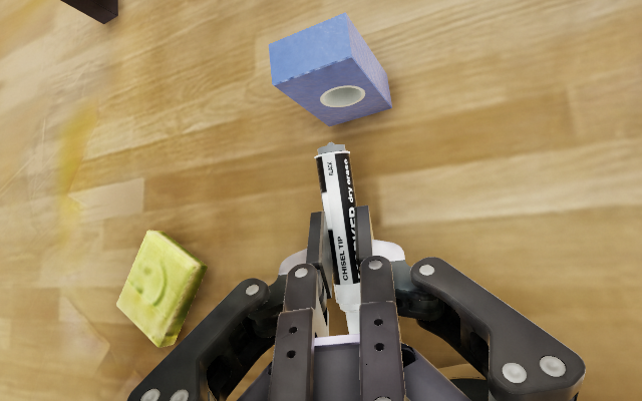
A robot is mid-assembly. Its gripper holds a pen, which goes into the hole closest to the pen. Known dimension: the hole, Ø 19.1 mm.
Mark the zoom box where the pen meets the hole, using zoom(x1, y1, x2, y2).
zoom(200, 30, 440, 270)
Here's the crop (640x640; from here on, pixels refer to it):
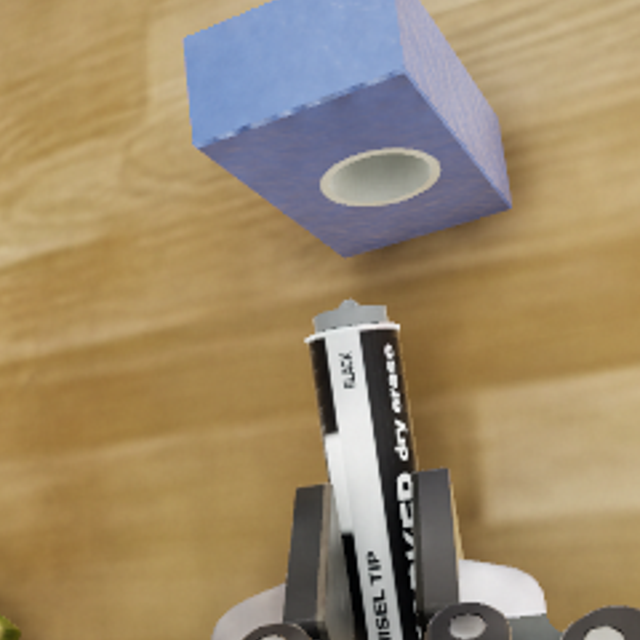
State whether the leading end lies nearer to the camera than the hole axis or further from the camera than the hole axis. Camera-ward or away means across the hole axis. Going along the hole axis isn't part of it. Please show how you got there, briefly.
Leading end at (347, 299), hole at (380, 178)
Gap along the axis ≈ 21.2 mm
Pushed straight in, it lands at (334, 194)
Its miss has a component of 8.7 px further from the camera
Scale that way ≈ 2.4 px/mm
Offset = 8.7 / 2.4 = 3.6 mm
So: further
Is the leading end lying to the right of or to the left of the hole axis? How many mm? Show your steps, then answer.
Leading end at (347, 299), hole at (380, 178)
Gap along the axis ≈ 21.2 mm
Pushed straight in, it lands at (334, 194)
Its miss has a component of 47.5 px to the left
Scale that way ≈ 5.32 px/mm
Offset = 47.5 / 5.32 = 8.9 mm
So: 8.9 mm left
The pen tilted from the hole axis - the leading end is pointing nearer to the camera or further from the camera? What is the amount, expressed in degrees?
10° nearer
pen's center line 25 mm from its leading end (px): (366, 432)
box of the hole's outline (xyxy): [329, 153, 431, 202]
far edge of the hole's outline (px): (382, 201)
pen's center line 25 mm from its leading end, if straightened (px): (363, 429)
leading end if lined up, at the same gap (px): (394, 285)
